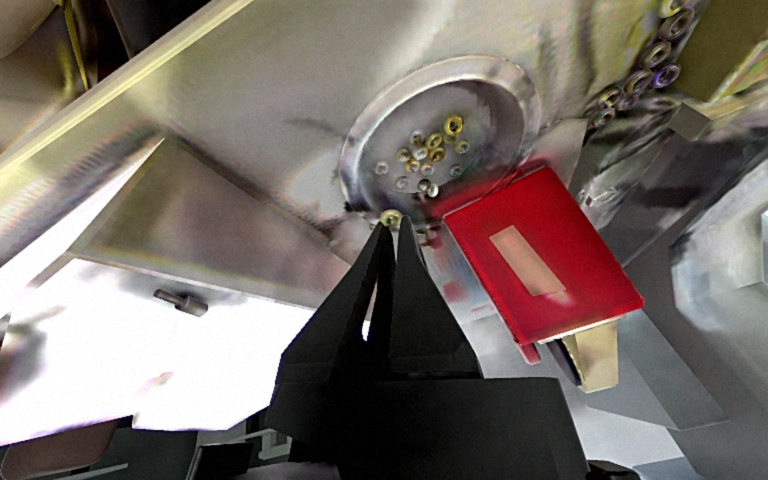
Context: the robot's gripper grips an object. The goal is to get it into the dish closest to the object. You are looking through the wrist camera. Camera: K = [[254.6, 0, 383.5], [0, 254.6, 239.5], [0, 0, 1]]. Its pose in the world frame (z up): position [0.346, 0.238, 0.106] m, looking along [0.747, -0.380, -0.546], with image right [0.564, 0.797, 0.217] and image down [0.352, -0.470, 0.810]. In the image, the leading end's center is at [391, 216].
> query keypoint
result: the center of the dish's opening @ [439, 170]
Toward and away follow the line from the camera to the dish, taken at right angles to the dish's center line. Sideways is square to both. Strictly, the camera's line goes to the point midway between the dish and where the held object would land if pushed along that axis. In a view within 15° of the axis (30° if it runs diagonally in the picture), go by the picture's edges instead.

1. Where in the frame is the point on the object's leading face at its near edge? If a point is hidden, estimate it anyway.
[387, 208]
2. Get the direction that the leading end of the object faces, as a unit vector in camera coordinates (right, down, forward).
[0.01, -0.82, 0.57]
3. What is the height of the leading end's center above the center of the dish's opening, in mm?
26 mm
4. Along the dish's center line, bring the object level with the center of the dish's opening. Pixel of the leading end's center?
[380, 179]
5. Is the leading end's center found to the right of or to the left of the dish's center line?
left
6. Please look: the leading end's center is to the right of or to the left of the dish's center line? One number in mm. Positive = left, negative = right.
32
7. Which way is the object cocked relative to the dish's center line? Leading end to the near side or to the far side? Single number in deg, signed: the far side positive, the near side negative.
5.4
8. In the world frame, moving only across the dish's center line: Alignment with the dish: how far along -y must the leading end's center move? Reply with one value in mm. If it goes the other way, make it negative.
-28
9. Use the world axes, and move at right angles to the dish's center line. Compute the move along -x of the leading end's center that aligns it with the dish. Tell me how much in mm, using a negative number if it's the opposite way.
-20
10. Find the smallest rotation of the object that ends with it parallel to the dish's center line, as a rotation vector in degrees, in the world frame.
[-10, 8, 0]
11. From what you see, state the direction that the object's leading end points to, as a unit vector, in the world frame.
[0.14, 0.18, -0.97]
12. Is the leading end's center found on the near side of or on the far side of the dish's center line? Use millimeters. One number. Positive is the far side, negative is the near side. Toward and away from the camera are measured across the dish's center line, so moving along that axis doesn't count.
-12
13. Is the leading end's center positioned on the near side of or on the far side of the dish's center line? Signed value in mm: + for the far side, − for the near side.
-12
